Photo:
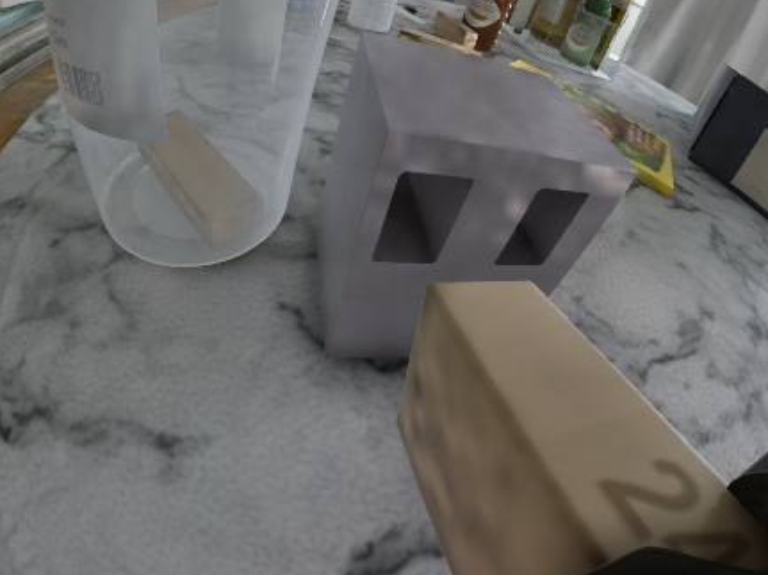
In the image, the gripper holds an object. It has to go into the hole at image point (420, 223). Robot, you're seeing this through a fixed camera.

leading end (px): (458, 357)
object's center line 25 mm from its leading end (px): (547, 516)
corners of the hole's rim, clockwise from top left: (401, 170), (475, 179), (434, 264), (370, 261)
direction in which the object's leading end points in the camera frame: [-0.28, -0.33, 0.90]

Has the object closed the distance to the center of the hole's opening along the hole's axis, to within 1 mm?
no
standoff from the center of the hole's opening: 39.0 mm
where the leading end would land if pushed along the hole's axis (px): (404, 176)

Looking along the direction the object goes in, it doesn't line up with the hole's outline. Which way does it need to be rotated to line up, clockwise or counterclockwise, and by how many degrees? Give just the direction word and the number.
clockwise 2

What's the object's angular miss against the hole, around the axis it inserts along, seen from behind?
2 degrees counterclockwise

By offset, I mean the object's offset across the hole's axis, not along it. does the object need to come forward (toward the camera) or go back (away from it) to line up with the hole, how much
back, 14.0 mm

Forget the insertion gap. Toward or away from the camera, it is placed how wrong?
Too much toward the camera

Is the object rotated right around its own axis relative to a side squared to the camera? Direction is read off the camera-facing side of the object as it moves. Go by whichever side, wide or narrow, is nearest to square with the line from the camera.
yes

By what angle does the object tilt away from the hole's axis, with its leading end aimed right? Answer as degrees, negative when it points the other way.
-8

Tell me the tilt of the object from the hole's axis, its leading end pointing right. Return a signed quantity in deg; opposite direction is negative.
-8

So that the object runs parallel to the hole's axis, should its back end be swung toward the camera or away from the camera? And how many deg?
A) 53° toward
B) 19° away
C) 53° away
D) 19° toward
B

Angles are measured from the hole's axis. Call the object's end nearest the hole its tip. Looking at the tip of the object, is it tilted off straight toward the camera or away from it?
Away
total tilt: 20°
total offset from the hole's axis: 14.0 mm
